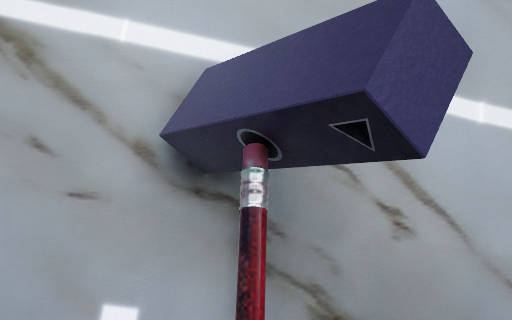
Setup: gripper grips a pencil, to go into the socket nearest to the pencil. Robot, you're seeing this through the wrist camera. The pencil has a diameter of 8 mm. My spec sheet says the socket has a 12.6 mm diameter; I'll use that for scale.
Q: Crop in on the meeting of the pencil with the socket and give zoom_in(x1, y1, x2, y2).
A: zoom_in(130, 100, 300, 270)
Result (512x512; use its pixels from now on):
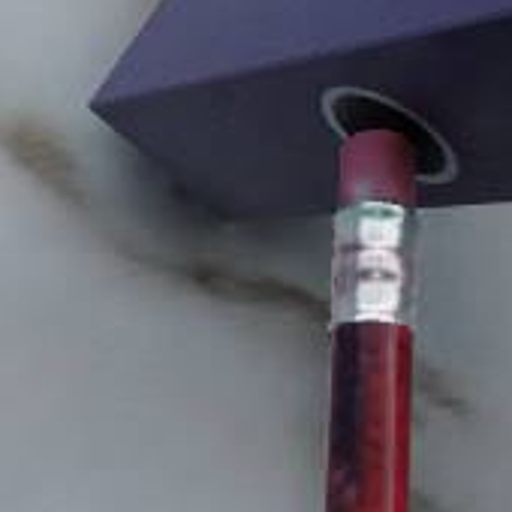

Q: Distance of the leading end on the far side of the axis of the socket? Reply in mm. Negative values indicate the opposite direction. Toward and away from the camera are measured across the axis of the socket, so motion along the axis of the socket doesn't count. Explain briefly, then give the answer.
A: Leading end at (379, 142), socket at (388, 136)
Gap along the axis ≈ 2.1 mm
Pushed straight in, it lands at (389, 126)
Its miss has a component of 8.9 px towards the camera
Scale that way ≈ 4.21 px/mm
Offset = 8.9 / 4.21 = 2.1 mm
Answer: -2.1

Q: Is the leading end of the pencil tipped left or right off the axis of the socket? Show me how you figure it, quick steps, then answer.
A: Leading end at (379, 142)
30 mm back along its center line: (368, 449)
If it were straight, that would be at (217, 407)
The difference has a component of 149.9 px right
At about 11.32 px/mm, that's 149.9 / 11.32 = 13.2 mm
Its tail end leans asin(13.2 / 30) = 26° that way, so its leading end points left
Answer: left
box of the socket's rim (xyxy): [331, 94, 446, 175]
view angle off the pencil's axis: 64°
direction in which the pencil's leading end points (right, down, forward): [0.03, -0.91, 0.42]
